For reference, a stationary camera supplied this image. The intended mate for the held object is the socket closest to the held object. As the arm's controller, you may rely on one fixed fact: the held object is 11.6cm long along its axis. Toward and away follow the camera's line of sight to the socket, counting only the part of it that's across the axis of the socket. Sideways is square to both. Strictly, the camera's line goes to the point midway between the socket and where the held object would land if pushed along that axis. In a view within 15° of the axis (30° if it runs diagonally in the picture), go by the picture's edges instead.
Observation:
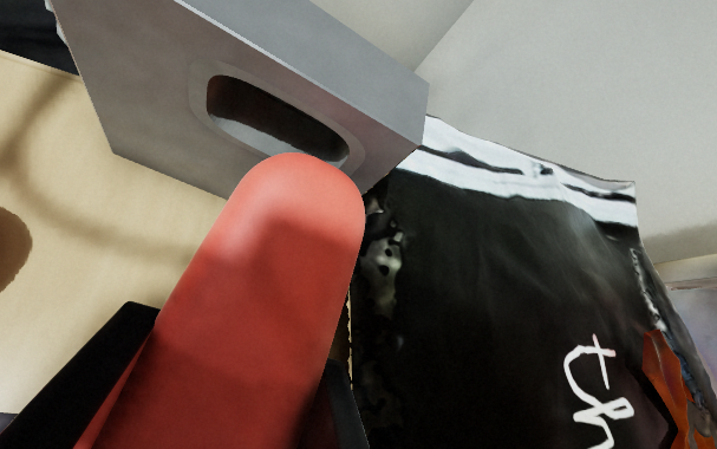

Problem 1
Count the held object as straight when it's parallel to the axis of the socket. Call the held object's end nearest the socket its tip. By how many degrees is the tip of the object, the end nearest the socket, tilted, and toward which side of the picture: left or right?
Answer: 2° to the right

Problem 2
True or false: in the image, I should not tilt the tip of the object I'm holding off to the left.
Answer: False

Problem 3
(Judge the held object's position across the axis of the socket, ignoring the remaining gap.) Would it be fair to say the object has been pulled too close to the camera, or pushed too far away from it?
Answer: pushed

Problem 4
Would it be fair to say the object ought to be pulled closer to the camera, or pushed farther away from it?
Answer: pulled

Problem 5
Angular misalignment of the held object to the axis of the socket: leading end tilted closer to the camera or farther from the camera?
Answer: Closer

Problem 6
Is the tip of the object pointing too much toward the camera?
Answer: Yes

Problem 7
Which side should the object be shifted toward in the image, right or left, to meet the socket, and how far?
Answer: Left, 13.9 mm

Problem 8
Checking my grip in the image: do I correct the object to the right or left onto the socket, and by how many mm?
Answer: Left, 13.9 mm

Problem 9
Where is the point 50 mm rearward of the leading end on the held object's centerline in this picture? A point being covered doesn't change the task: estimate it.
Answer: (242, 350)

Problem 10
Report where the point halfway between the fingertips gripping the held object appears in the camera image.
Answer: (232, 365)

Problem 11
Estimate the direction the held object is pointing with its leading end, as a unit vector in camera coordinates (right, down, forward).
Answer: [0.35, -0.91, 0.24]

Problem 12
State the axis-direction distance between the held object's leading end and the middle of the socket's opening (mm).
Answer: 3.8 mm

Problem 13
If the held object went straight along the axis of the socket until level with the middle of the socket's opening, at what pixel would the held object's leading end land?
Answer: (326, 156)

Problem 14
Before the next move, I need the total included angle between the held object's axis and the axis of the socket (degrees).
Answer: 18 degrees
